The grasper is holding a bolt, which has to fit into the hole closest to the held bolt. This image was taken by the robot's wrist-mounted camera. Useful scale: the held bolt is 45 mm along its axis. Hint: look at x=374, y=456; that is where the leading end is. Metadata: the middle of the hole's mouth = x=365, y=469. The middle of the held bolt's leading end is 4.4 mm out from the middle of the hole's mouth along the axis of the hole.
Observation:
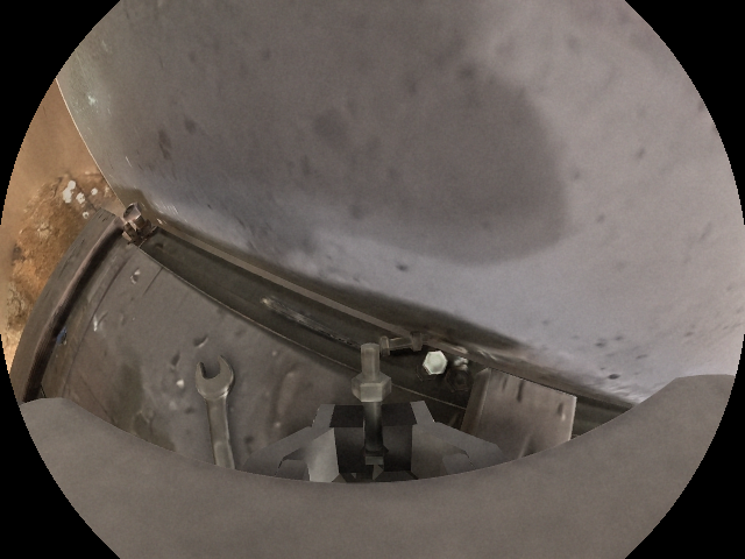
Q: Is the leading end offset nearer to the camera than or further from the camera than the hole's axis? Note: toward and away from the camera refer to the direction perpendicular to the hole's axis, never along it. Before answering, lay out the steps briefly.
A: Leading end at x=374, y=456, hole at x=365, y=469
Gap along the axis ≈ 4.4 mm
Pushed straight in, it lands at x=373, y=464
Its miss has a component of 5.3 px further from the camera
Scale that way ≈ 1.55 px/mm
Offset = 5.3 / 1.55 = 3.4 mm
=> Further
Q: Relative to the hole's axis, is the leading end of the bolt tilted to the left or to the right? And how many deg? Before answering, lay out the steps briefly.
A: Leading end at x=374, y=456
30 mm back along its center line: x=371, y=387
If it were straight, that would be at x=380, y=383
The difference has a component of 8.7 px to the left
At about 3.09 px/mm, that's 8.7 / 3.09 = 2.8 mm
Its rear end leans asin(2.8 / 30) = 5° that way, so its leading end points to the right
=> Right, 5 deg
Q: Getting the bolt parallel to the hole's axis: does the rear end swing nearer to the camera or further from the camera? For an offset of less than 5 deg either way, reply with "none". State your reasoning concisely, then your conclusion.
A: Leading end at x=374, y=456
30 mm back along its center line: x=371, y=387
If it were straight, that would be at x=380, y=383
The difference has a component of 3.9 px nearer to the camera
At about 1.03 px/mm, that's 3.9 / 1.03 = 3.8 mm
Its rear end leans asin(3.8 / 30) = 7° that way, so its leading end points further from the camera
=> Further
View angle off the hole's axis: 51 deg
